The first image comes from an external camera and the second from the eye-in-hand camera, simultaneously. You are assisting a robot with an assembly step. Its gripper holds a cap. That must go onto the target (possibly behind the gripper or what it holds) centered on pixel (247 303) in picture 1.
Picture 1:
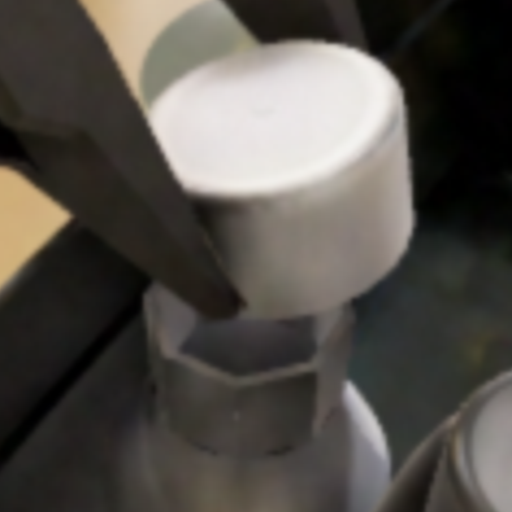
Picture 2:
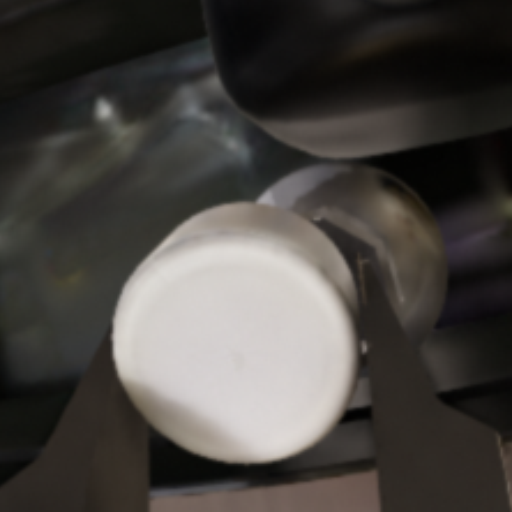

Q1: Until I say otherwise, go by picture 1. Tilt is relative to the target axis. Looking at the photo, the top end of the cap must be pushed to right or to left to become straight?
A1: right
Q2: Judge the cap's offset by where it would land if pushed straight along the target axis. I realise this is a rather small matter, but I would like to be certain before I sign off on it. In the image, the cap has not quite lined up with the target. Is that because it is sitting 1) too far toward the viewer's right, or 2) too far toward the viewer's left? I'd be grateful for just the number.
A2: 1
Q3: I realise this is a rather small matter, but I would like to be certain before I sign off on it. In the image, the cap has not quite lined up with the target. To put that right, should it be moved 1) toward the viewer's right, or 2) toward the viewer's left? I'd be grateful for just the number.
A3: 2
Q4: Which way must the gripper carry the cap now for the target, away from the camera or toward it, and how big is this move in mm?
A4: Toward the camera, 7 mm.
